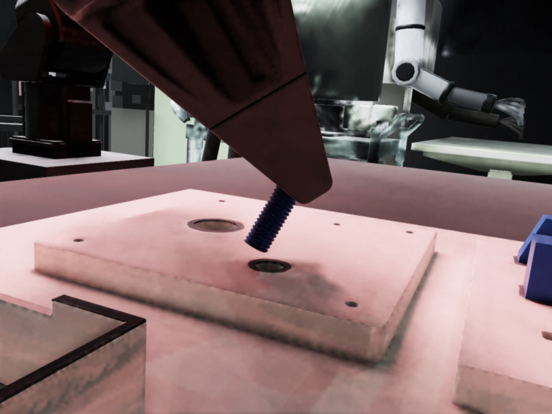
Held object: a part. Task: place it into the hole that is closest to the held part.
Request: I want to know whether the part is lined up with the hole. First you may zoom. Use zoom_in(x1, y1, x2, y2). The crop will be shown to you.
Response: zoom_in(180, 170, 320, 310)
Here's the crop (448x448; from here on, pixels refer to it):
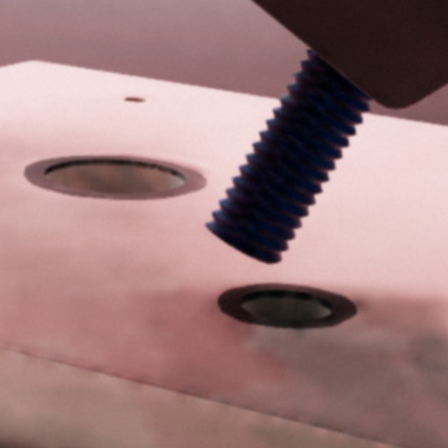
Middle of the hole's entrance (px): [286, 304]
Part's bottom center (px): [242, 244]
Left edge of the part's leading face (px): [205, 223]
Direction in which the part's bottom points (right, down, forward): [-0.50, 0.86, 0.09]
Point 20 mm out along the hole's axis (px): [302, 94]
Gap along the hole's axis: 4.4 mm
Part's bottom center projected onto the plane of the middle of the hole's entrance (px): [239, 288]

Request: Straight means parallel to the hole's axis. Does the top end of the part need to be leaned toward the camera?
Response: Yes

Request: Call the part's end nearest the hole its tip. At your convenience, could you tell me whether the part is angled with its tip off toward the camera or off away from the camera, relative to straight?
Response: Toward

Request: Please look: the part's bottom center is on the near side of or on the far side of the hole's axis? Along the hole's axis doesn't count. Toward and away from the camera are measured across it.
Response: Far side

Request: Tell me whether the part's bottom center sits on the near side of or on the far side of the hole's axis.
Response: Far side

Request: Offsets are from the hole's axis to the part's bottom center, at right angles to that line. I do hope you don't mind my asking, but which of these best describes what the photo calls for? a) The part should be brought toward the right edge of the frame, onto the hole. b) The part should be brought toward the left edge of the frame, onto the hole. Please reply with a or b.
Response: a

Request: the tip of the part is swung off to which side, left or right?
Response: left

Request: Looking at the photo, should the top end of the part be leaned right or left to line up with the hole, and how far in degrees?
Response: Left, 26.0°
